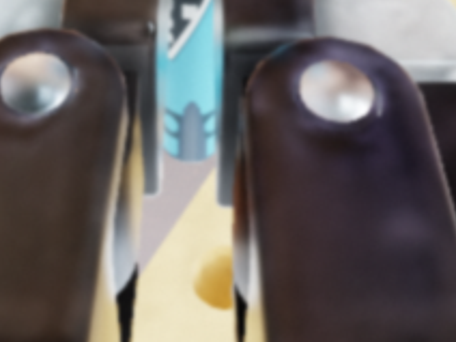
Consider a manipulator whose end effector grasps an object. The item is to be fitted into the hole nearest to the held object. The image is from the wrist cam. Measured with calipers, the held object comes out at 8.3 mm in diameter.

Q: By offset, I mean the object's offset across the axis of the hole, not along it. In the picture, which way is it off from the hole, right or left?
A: left

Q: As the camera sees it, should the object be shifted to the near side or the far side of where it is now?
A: the near side

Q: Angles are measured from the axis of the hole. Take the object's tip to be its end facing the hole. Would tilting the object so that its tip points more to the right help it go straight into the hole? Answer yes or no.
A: yes

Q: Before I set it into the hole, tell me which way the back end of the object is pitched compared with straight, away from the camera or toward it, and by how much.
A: Away from the camera by 4°
